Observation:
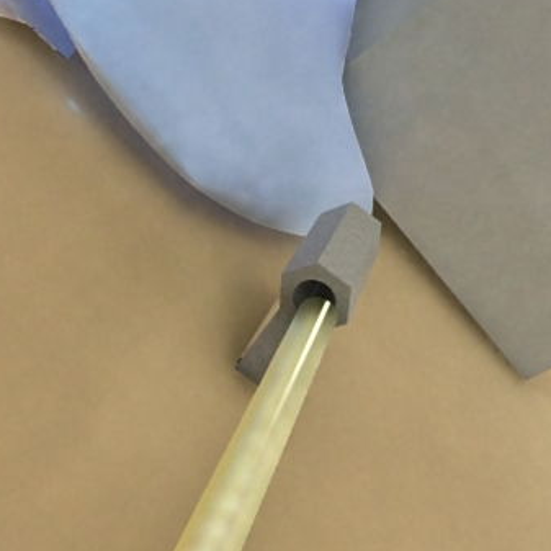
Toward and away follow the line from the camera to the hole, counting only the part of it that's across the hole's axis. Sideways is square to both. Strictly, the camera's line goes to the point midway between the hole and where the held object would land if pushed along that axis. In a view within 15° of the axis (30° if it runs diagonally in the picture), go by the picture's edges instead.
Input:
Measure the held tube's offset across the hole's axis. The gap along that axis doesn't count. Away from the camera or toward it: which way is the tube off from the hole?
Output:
away
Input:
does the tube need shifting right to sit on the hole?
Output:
no
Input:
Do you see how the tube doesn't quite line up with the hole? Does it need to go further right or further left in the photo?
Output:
It needs to go further left.
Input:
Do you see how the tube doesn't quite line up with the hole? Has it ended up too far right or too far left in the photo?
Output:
It's ended up too far right.
